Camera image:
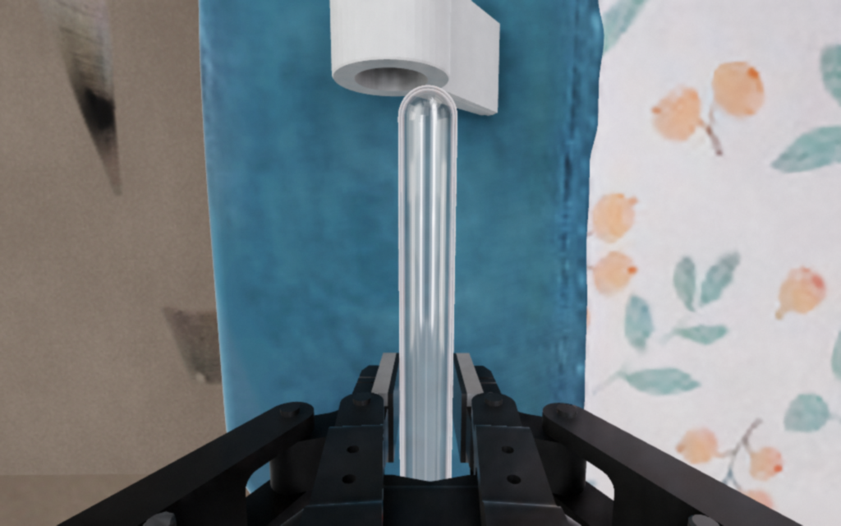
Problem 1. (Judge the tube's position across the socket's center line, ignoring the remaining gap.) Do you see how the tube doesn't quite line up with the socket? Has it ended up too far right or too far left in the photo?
It's ended up too far right.
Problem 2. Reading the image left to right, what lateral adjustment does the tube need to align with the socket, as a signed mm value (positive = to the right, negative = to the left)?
-12.0 mm
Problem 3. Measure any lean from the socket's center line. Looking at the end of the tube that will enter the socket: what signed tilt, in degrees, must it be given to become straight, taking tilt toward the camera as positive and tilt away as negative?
-1.6°
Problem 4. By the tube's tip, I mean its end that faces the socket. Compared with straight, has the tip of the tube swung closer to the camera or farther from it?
closer
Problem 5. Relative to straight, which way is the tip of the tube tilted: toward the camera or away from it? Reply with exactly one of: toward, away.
toward
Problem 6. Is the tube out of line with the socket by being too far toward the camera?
Yes
